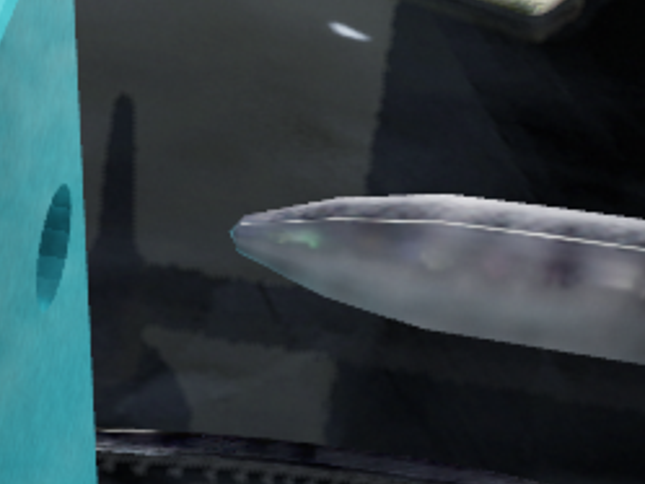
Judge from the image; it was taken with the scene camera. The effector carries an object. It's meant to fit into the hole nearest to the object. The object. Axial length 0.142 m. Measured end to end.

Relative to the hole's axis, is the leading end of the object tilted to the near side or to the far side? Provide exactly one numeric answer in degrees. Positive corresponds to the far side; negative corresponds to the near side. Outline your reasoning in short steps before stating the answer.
If it were straight, the object would be seen about 83° from end-on
It's seen about 83° from end-on
Its rear end leans 83 - 83 = 0°
=> 0
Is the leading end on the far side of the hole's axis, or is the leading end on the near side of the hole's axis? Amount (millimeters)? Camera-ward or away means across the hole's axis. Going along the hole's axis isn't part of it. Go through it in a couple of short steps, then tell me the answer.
Leading end at x=229, y=232, hole at x=54, y=248
Gap along the axis ≈ 14.1 mm
Pushed straight in, it lands at x=62, y=201
Its miss has a component of 0.5 px to the near side
Scale that way ≈ 2.57 px/mm
Offset = 0.5 / 2.57 = 0.2 mm
=> near side, 0.2 mm
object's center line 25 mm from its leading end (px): x=550, y=283
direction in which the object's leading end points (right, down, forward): [-0.95, -0.17, 0.27]
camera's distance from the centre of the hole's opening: 14.3 cm
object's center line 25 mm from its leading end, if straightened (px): x=549, y=290
